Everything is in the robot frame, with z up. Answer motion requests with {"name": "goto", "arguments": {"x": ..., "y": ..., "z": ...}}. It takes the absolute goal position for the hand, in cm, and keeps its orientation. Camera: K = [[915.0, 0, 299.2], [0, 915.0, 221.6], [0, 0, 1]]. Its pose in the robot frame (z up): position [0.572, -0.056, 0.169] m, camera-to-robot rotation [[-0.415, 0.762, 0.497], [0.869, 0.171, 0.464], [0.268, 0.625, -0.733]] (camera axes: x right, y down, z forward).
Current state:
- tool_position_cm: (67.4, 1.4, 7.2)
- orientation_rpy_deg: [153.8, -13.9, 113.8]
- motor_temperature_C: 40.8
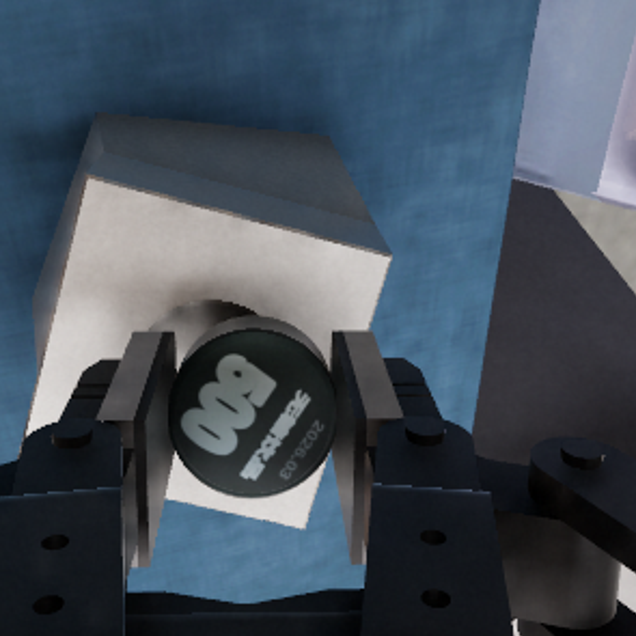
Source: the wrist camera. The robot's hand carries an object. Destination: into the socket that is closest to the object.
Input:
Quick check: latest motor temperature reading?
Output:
40.8 C
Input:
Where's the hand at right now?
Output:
(67.4, 1.4, 7.2)
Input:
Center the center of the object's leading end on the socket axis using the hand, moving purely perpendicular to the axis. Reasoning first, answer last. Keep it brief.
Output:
Now at (67.4, 1.4, 7.2)
Move by (0.3, -0.7, -0.2)
x: 67.4 + 0.3 = 67.7
y: 1.4 - 0.7 = 0.7
z: 7.2 - 0.2 = 7.0
=> {"name": "goto", "arguments": {"x": 67.7, "y": 0.7, "z": 7.0}}
